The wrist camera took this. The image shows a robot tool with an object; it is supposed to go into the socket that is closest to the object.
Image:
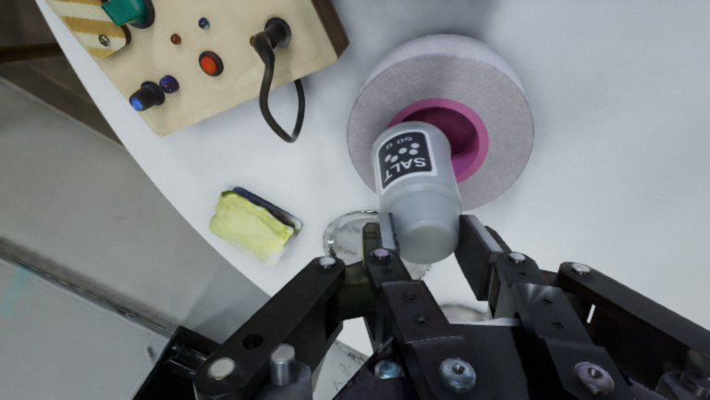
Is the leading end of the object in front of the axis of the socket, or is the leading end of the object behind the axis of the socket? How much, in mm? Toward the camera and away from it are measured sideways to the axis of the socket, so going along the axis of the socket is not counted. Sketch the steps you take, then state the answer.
Leading end at x=409, y=154, socket at x=434, y=146
Gap along the axis ≈ 5.3 mm
Pushed straight in, it lands at x=410, y=150
Its miss has a component of 6.3 px away from the viewer
Scale that way ≈ 1.48 px/mm
Offset = 6.3 / 1.48 = 4.3 mm
Final answer: behind, 4.3 mm
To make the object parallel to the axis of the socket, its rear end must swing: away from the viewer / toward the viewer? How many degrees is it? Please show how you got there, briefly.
Leading end at x=409, y=154
50 mm back along its center line: x=420, y=213
If it were straight, that would be at x=399, y=210
The difference has a component of 2.2 px away from the viewer
At about 1.57 px/mm, that's 2.2 / 1.57 = 1.4 mm
Its rear end leans asin(1.4 / 50) = 2° that way, so its leading end points toward the viewer
Final answer: toward, 2°
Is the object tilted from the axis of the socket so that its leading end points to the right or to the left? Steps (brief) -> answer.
Leading end at x=409, y=154
50 mm back along its center line: x=420, y=213
If it were straight, that would be at x=399, y=210
The difference has a component of 20.9 px to the right
At about 2.1 px/mm, that's 20.9 / 2.1 = 10.0 mm
Its rear end leans asin(10.0 / 50) = 12° that way, so its leading end points to the left
Final answer: left
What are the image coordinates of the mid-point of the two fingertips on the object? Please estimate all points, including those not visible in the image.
x=422, y=231
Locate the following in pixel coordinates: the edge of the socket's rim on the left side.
x=392, y=142
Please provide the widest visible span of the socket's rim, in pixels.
87 px
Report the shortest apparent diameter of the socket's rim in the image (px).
74 px
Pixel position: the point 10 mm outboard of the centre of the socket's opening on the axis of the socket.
x=433, y=155
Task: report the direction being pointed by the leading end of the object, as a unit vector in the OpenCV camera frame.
[0.01, -0.66, 0.75]
